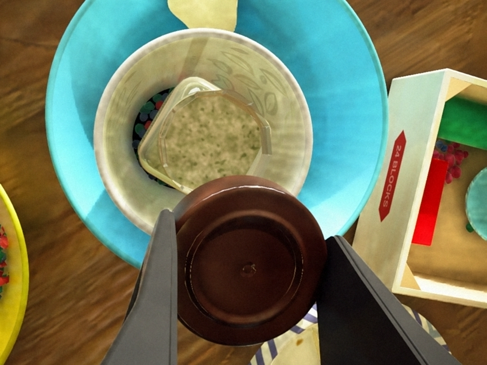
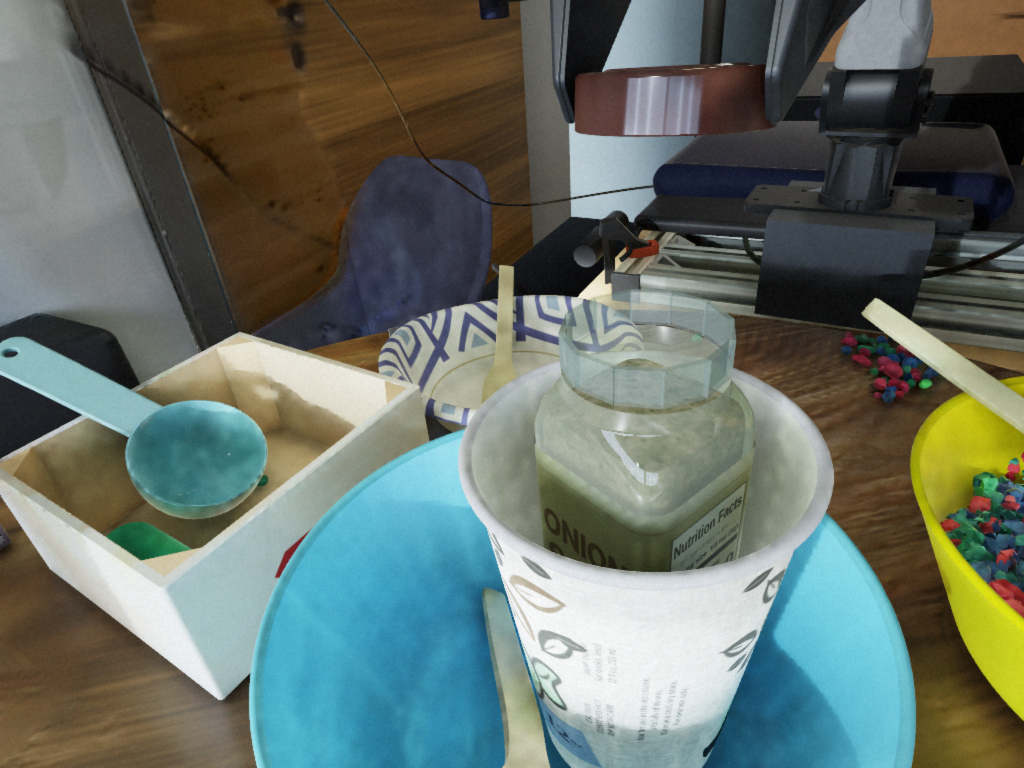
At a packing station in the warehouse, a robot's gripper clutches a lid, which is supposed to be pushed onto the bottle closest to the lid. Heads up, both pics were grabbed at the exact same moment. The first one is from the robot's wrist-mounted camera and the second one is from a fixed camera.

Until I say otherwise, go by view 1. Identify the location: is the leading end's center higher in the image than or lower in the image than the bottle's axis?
lower

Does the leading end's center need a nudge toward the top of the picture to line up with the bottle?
yes

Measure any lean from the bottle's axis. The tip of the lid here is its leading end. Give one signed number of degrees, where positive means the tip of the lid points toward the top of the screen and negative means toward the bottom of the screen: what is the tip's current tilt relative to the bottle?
7

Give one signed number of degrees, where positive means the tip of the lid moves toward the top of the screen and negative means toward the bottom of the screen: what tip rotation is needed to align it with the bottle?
-7

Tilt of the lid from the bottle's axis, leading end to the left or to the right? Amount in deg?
0 deg

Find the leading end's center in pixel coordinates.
(238, 253)

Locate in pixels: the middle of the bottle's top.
(217, 146)

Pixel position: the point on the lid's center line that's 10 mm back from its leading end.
(245, 266)

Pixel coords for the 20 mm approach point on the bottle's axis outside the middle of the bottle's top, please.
(228, 148)

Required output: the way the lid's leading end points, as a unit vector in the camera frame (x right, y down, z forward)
[-0.21, -0.23, 0.95]

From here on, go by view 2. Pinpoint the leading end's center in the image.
(672, 127)

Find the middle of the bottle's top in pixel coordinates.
(645, 325)

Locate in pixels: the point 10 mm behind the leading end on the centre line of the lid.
(675, 79)

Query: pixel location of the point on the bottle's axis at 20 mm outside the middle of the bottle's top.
(648, 239)

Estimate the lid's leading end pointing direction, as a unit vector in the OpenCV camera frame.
[0.04, 0.90, 0.43]

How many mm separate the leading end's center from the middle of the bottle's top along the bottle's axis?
35.8 mm

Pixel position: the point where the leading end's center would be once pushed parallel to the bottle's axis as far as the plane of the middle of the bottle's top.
(665, 274)

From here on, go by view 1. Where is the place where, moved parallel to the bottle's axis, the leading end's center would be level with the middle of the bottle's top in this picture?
(217, 229)

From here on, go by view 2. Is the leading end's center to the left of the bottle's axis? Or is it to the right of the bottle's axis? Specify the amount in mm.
right, 4.0 mm

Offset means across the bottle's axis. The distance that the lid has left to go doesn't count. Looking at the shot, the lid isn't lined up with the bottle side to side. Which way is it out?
Right
